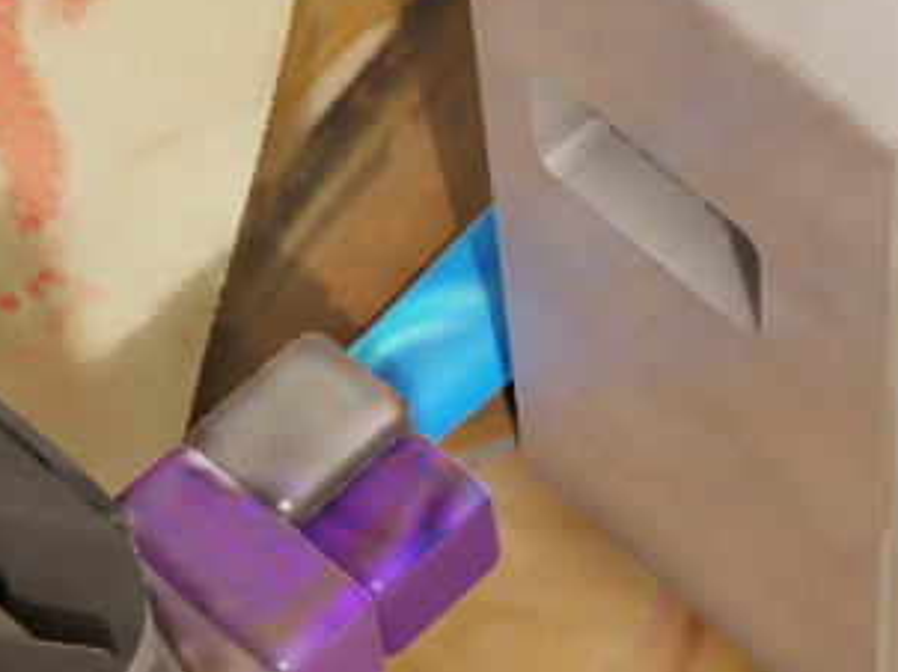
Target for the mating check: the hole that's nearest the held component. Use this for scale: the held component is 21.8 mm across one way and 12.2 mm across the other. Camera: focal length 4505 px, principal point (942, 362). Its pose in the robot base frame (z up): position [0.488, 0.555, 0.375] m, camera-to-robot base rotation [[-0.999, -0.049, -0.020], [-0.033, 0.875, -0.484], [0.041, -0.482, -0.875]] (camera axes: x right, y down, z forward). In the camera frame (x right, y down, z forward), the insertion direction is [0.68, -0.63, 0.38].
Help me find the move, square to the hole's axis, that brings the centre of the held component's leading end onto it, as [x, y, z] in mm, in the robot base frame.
[0.4, -0.4, 3.1]
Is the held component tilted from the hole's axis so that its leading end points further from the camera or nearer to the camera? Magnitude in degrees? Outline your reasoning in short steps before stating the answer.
If it were straight, the held component would be seen about 73° from end-on
It's seen about 73° from end-on
Its rear end leans 73 - 73 = 0°
Answer: 0°
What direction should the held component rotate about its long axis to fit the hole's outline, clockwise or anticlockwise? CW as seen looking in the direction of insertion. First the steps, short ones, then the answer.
Across its leading end, its midline runs from (322, 356) to (510, 511)
Matched to the hole, that would run from (321, 352) to (511, 515)
So it's rolled about 3° anticlockwise
Answer: clockwise
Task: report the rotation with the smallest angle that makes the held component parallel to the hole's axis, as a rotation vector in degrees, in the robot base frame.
[0, 0, 0]
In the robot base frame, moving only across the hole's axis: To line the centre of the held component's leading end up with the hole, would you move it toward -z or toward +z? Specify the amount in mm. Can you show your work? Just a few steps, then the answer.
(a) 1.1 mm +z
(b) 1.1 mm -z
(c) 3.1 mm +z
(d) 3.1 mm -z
Move toward the bottom of the picture ≈ -1.7 mm, along [-0.70, 0.60, -0.39]
Move further from the camera ≈ -2.7 mm, along [0.30, -0.26, -0.92]
z: -1.7 × -0.39 + -2.7 × -0.92 = 3.1 mm
Answer: c
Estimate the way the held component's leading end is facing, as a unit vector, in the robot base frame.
[-0.65, -0.76, -0.01]
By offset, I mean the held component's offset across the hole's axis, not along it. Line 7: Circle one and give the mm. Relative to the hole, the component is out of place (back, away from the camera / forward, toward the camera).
Back, away from the camera, 2.7 mm
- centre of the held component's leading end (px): (415, 433)
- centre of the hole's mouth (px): (644, 201)
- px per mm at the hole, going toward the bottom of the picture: 12.7
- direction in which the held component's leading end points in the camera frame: [0.67, -0.63, 0.39]
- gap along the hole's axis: 25.9 mm
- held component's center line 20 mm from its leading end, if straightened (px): (225, 601)
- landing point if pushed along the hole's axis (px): (650, 225)
